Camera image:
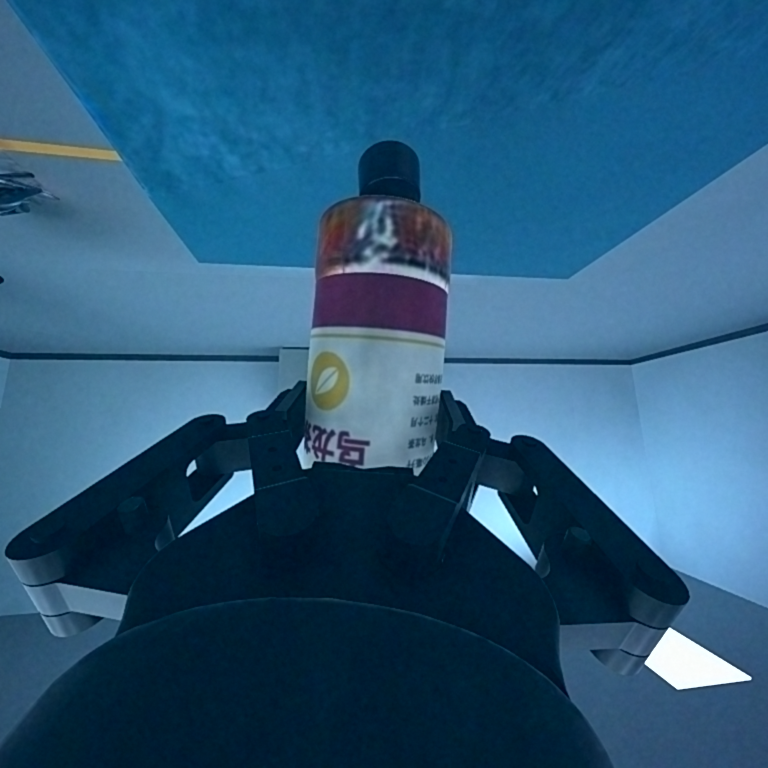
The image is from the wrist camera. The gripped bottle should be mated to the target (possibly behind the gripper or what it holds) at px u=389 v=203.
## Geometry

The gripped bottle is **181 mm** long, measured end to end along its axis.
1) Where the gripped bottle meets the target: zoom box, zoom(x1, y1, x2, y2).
zoom(200, 130, 540, 470)
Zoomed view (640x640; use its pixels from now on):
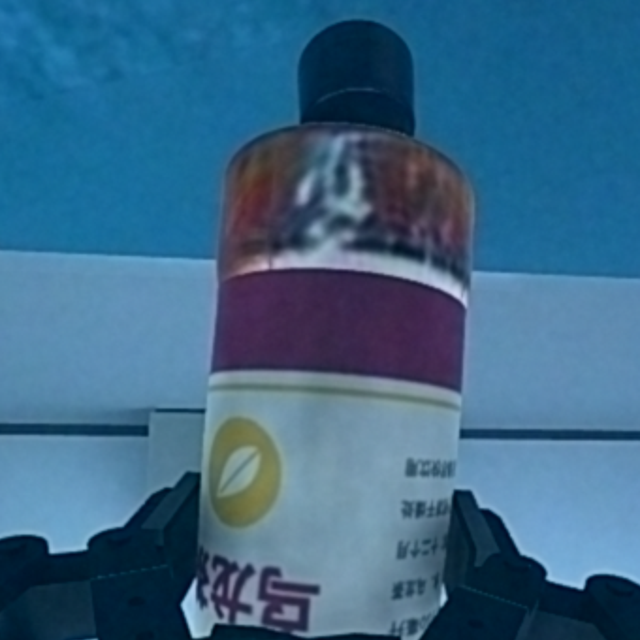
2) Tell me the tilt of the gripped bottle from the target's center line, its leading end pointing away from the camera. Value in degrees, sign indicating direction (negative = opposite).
-13
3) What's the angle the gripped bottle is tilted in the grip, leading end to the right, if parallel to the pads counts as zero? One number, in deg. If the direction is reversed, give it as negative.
1
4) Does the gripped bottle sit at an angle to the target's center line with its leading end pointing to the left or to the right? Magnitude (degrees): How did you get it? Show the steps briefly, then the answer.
Leading end at (349, 184)
50 mm back along its center line: (334, 381)
If it were straight, that would be at (353, 370)
The difference has a component of 20.7 px to the left
At about 3.99 px/mm, that's 20.7 / 3.99 = 5.2 mm
Its back end leans asin(5.2 / 50) = 6° that way, so its leading end points to the right
Answer: 6 degrees right
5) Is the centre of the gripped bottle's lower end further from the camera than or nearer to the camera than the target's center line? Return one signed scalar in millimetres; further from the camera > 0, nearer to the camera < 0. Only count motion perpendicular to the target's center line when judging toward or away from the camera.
-0.6
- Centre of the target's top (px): (357, 137)
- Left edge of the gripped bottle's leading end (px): (234, 176)
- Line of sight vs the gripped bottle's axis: 66 degrees
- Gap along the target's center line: 14.0 mm
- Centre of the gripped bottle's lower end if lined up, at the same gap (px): (358, 185)
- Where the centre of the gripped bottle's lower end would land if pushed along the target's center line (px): (348, 136)
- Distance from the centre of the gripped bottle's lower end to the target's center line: 2.3 mm
